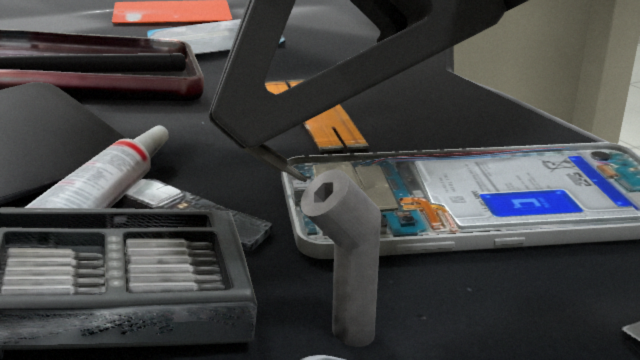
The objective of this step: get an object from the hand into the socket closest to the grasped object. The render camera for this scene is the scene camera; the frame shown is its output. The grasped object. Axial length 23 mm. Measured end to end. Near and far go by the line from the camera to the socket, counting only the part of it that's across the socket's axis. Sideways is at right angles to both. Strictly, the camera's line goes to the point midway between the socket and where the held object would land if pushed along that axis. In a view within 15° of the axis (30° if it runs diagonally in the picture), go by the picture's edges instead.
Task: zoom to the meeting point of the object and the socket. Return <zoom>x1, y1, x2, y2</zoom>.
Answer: <zoom>230, 80, 350, 200</zoom>
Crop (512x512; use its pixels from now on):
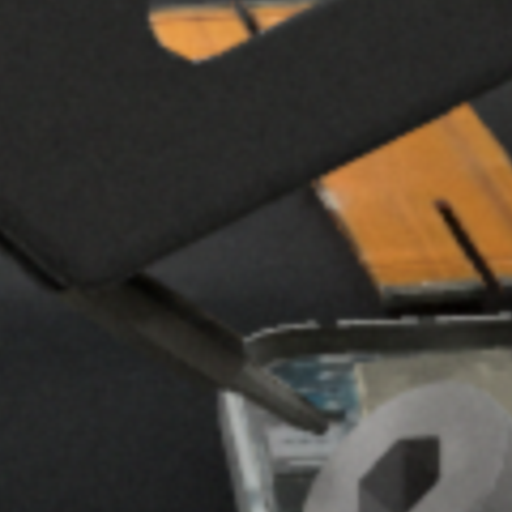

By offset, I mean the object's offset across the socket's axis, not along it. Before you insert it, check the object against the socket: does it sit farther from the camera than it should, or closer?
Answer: Farther

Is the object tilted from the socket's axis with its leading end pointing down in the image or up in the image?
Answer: up

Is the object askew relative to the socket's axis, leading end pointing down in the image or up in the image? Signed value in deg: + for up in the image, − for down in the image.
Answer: 10

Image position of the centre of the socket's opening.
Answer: (399, 479)

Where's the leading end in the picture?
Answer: (323, 428)

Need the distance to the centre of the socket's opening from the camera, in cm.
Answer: 21.7 cm

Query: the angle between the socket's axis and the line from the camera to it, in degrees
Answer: 55°

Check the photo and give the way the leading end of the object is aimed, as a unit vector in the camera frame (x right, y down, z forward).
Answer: [0.69, 0.45, 0.56]

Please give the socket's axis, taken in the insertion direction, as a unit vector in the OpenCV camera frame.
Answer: [0.58, 0.58, 0.57]

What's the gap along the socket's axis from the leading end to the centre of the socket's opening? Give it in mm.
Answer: 1 mm

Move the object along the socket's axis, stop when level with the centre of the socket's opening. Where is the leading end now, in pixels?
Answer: (330, 434)

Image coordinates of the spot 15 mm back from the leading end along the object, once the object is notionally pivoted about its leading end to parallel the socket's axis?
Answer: (187, 294)
